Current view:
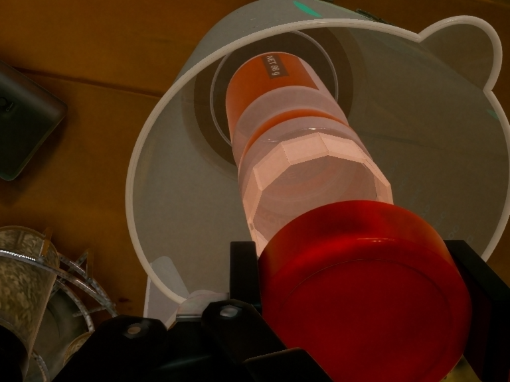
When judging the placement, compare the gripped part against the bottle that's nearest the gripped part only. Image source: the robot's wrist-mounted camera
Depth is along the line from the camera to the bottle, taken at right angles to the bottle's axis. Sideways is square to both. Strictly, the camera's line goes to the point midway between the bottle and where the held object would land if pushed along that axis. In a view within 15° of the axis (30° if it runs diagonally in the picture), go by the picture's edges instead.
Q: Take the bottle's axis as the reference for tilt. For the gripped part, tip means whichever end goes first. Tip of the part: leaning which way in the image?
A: Right

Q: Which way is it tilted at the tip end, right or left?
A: right

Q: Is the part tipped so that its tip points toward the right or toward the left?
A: Its tip points toward the right.

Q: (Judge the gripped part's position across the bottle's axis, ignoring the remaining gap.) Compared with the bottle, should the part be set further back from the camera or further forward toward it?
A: Further forward

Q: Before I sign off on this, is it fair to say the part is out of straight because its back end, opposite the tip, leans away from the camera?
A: No
